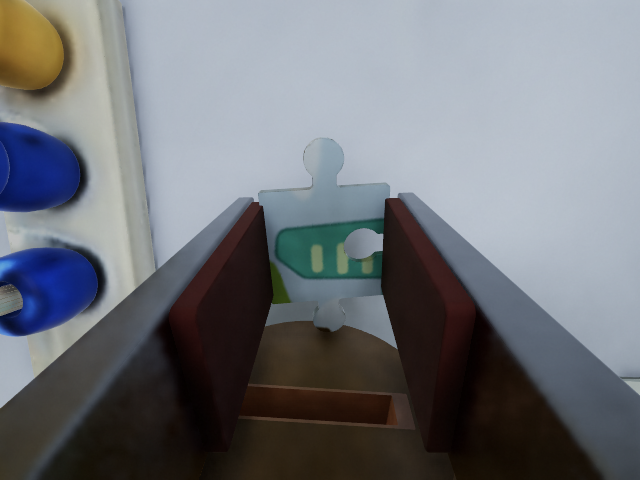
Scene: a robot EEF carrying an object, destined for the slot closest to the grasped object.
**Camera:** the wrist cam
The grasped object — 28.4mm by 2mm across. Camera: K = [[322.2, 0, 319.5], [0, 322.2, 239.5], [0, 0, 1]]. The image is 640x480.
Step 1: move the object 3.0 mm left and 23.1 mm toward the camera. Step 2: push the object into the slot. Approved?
Not yet. Tilt the object's back end 5 degrees right and 2 degrees away from the camera, pivoting on its leading end. Roll it 7 degrees clockwise, as seen from its back end. Then make that move, and guide it straight in.

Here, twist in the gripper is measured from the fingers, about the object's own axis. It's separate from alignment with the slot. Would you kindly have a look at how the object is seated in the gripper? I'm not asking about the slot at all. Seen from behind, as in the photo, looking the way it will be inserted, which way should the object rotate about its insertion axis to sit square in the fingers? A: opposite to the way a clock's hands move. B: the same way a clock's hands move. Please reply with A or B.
B

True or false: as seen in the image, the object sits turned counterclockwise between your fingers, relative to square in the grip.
True

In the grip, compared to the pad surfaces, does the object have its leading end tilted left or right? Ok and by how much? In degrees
0 degrees

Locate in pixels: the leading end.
(329, 329)

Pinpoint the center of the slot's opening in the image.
(311, 404)

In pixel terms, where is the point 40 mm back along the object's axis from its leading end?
(324, 181)

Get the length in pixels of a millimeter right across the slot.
5.0

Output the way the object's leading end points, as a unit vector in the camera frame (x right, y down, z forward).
[0.04, 0.91, 0.42]

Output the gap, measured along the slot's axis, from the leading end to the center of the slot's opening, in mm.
0.4 mm

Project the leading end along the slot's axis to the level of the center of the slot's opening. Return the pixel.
(329, 330)

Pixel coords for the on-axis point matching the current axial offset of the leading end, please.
(311, 403)
